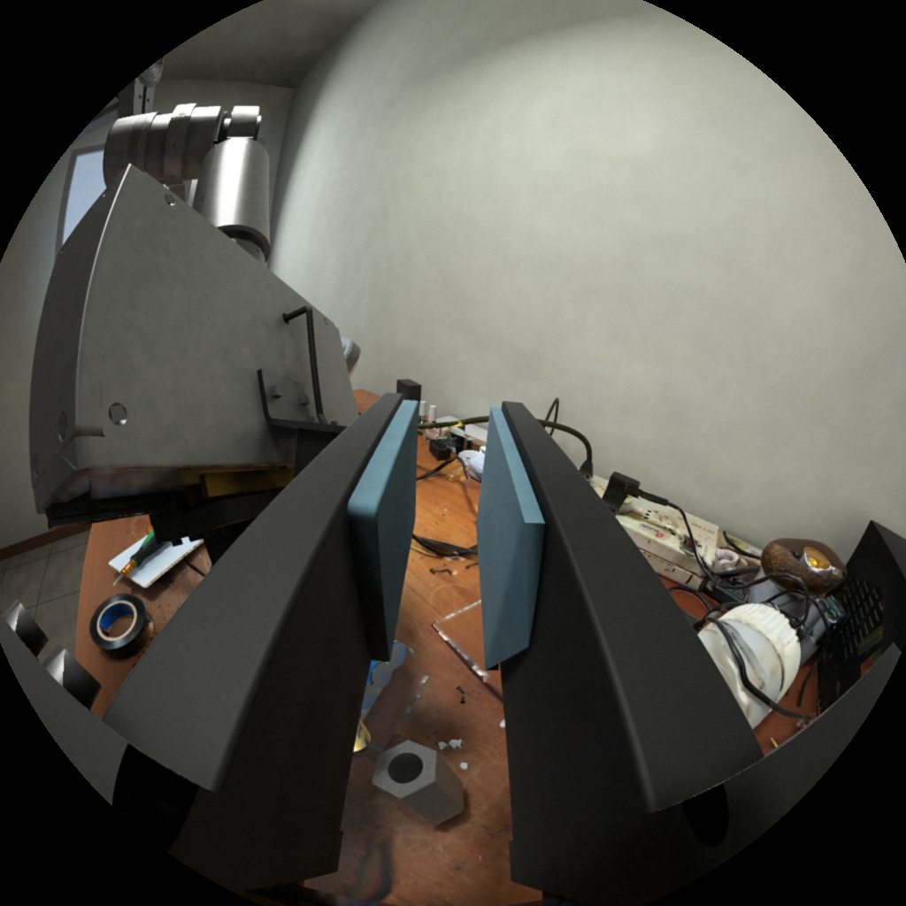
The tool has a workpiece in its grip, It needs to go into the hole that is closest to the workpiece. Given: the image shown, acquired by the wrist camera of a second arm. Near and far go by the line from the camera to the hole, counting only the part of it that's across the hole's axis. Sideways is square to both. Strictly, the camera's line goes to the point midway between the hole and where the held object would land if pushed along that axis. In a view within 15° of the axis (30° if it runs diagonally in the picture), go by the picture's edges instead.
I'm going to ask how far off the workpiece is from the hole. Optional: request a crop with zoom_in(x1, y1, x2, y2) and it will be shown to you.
zoom_in(330, 700, 460, 830)
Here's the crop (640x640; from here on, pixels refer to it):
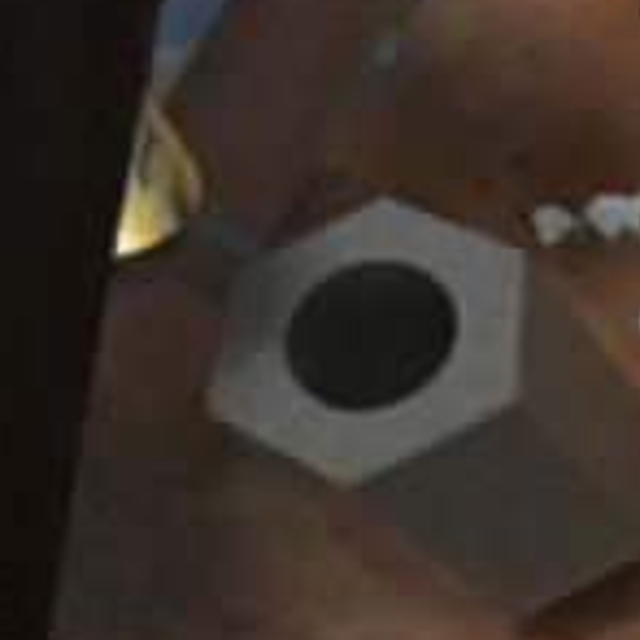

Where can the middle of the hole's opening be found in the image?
(365, 334)

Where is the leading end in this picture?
(128, 205)

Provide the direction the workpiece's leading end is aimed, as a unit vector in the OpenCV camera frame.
[0.31, 0.95, -0.03]

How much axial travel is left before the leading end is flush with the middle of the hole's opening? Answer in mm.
28.2 mm

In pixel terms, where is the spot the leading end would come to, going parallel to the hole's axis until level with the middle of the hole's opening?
(263, 344)

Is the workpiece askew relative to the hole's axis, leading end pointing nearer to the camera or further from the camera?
Nearer
